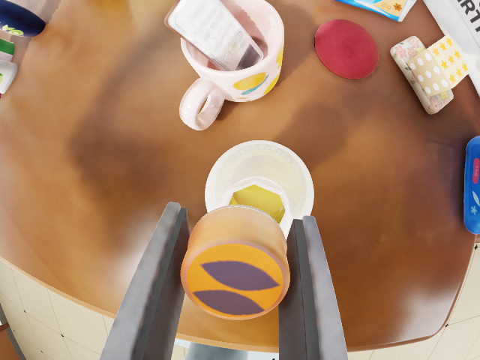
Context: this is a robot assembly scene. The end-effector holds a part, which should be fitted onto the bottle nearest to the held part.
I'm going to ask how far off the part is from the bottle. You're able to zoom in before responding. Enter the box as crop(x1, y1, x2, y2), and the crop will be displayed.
crop(120, 170, 300, 350)
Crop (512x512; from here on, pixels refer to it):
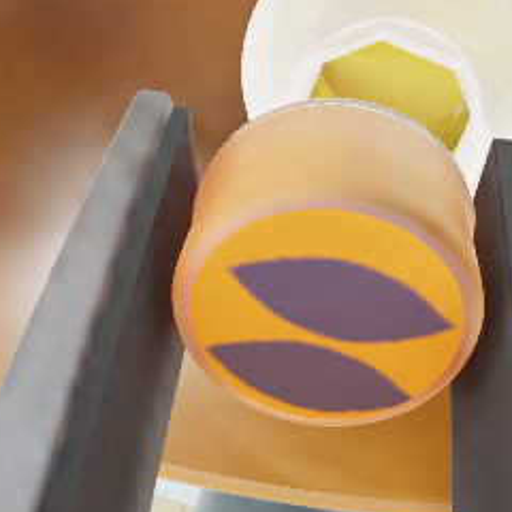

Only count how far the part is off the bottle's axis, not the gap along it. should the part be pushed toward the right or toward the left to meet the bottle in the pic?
toward the right

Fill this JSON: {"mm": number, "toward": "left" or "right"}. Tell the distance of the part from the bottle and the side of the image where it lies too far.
{"mm": 2.7, "toward": "left"}

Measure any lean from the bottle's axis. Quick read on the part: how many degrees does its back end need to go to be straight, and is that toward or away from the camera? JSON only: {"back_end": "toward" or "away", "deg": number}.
{"back_end": "toward", "deg": 7.4}

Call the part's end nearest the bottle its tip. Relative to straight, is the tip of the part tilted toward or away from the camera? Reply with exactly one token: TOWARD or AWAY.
TOWARD

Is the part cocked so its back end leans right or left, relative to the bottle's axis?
Right

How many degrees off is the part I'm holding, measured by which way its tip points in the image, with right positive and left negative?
-6.3°

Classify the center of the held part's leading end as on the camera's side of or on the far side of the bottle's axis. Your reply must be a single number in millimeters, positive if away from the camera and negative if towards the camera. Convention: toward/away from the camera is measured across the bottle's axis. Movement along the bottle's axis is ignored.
10.4
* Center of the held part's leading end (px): (334, 225)
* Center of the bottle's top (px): (380, 141)
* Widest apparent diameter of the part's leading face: 274 px
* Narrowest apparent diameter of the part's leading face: 233 px
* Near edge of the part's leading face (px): (370, 100)
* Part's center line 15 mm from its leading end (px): (328, 297)
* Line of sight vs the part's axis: 30.8°
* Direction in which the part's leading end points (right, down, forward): [0.04, -0.24, 0.97]
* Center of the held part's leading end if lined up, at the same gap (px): (378, 153)
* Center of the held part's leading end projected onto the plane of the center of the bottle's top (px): (339, 209)
